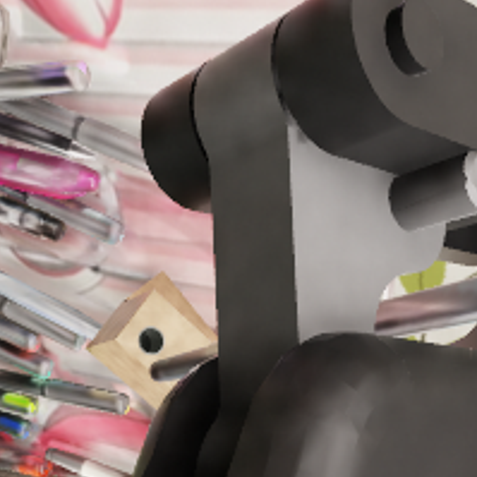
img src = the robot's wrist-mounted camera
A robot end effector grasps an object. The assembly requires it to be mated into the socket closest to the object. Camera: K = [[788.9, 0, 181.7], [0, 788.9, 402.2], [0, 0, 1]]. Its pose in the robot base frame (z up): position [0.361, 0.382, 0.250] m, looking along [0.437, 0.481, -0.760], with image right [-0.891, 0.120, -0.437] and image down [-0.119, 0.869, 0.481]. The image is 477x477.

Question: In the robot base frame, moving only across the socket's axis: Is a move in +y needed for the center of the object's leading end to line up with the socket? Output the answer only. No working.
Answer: No

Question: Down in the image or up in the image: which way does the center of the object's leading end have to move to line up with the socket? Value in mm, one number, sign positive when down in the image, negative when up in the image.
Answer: -9.7

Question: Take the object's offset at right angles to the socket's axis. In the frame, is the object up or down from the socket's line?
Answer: It's down from the line in the frame.

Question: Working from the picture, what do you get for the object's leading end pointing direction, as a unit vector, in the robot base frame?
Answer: [0.91, 0.37, -0.19]

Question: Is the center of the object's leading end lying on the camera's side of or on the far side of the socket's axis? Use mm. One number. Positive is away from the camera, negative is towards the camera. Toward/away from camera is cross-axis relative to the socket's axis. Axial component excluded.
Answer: -5.4

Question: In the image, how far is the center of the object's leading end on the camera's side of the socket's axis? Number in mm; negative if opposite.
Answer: 5.4

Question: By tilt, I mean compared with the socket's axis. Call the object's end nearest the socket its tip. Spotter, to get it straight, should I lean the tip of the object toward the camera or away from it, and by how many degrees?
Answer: Away from the camera, 20.6°

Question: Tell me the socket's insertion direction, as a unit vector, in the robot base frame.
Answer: [0.75, 0.41, -0.51]

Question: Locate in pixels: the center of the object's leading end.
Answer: (155, 372)

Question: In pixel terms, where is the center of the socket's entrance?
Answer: (151, 340)

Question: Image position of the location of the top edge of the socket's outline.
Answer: (148, 328)

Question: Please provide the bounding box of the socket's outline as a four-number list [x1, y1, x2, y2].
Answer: [139, 328, 163, 353]

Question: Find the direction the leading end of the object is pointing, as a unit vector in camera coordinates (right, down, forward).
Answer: [-0.68, 0.12, 0.72]

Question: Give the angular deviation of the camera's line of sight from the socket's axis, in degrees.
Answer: 22.1°

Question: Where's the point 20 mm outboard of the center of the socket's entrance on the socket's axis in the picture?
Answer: (176, 334)

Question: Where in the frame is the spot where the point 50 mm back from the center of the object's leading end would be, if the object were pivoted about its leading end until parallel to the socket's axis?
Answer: (232, 359)

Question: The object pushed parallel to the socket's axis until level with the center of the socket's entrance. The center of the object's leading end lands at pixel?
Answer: (142, 374)

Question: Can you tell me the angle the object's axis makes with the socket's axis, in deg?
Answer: 20.6°
